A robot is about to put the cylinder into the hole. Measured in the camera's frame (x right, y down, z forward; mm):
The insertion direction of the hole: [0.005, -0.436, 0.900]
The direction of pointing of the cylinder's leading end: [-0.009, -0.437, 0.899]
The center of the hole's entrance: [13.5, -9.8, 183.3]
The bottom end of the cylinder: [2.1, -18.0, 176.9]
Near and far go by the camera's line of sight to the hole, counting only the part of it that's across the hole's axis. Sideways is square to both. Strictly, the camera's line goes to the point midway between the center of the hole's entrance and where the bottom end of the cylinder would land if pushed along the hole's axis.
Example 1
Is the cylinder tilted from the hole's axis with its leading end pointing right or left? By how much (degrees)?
left, 1°
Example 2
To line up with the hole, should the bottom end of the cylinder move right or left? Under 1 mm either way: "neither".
right
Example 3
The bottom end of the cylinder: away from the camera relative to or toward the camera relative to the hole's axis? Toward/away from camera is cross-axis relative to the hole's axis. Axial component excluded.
toward
